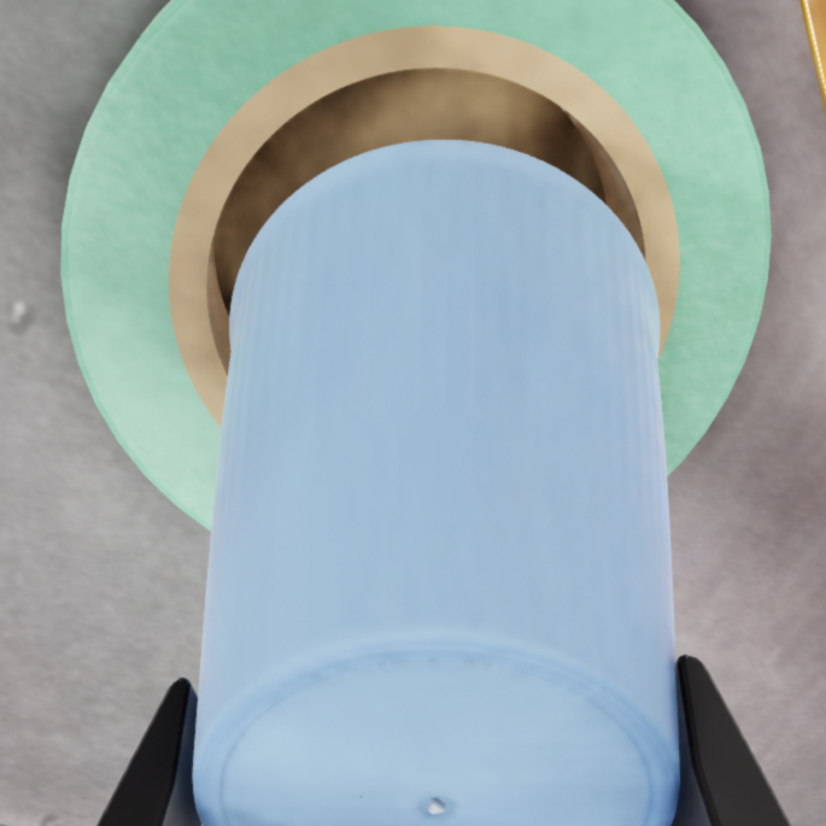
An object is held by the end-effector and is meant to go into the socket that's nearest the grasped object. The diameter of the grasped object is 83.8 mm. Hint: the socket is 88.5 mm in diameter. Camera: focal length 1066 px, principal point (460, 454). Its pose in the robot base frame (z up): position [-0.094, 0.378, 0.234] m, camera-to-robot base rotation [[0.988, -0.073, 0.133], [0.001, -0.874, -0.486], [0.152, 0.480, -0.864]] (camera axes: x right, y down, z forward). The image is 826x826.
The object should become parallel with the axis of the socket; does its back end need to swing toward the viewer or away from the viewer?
Toward

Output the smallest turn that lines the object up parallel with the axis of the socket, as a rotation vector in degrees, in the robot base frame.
[-7, 9, 0]

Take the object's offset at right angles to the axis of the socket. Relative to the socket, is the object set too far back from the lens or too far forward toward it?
Too far back from the lens, 7 mm.

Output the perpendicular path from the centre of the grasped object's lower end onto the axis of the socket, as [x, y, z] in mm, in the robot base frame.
[-1.2, 6.7, 0.0]

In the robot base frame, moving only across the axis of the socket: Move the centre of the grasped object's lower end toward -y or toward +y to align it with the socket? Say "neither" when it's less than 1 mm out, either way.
+y

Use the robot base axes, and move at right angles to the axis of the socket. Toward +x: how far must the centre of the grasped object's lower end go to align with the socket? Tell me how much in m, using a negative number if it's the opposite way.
-0.001

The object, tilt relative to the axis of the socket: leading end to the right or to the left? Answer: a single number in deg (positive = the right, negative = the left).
10

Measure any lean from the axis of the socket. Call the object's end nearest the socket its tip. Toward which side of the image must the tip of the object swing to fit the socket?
Left

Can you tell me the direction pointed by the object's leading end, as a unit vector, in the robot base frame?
[0.15, 0.12, -0.98]

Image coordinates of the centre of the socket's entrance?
(432, 299)

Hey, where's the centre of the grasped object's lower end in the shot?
(445, 347)

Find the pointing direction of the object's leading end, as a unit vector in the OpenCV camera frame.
[0.00, -0.58, 0.81]

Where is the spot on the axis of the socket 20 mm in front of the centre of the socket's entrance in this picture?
(446, 337)

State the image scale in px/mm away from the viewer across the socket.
4.7

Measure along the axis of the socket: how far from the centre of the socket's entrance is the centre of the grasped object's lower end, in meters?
0.009 m

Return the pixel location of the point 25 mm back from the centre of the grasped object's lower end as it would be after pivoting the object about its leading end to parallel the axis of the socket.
(464, 403)

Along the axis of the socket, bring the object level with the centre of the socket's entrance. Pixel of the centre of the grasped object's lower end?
(438, 330)
